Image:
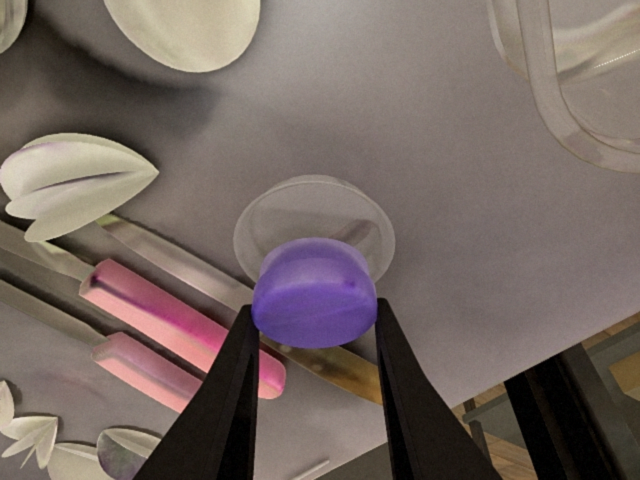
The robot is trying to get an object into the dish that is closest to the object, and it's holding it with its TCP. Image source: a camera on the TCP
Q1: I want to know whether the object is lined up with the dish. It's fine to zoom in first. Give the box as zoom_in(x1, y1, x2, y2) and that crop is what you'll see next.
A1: zoom_in(180, 120, 490, 430)
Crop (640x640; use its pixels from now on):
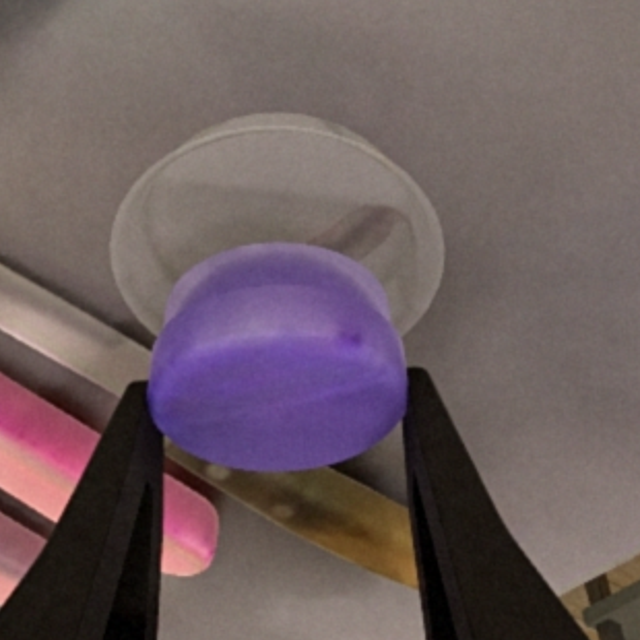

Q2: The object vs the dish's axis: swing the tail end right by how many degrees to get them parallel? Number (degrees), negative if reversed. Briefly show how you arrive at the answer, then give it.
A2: Leading end at [277, 317]
10 mm back along its center line: [278, 366]
If it were straight, that would be at [276, 361]
The difference has a component of 2.1 px right
At about 6.23 px/mm, that's 2.1 / 6.23 = 0.3 mm
Its tail end leans asin(0.3 / 10) = 2° that way, so its leading end points left
Final answer: -2

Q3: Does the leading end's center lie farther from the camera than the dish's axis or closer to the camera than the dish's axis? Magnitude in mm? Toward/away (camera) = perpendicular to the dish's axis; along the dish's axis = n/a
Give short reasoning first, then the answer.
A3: Leading end at [277, 317], dish at [277, 266]
Gap along the axis ≈ 13.2 mm
Pushed straight in, it lands at [279, 265]
Its miss has a component of 1.1 px closer to the camera
Scale that way ≈ 4.13 px/mm
Offset = 1.1 / 4.13 = 0.3 mm
Final answer: 0.3 mm closer

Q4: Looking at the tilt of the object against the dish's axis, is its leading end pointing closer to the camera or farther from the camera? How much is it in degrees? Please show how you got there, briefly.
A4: If it were straight, the object would be seen about 45° from end-on
It's seen about 52° from end-on
Its tail end leans 52 - 45 = 7° farther from the camera, so its leading end points closer to the camera
Final answer: 7 degrees closer
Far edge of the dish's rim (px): [274, 370]
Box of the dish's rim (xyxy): [120, 134, 433, 369]
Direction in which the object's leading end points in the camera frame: [-0.02, -0.73, 0.68]
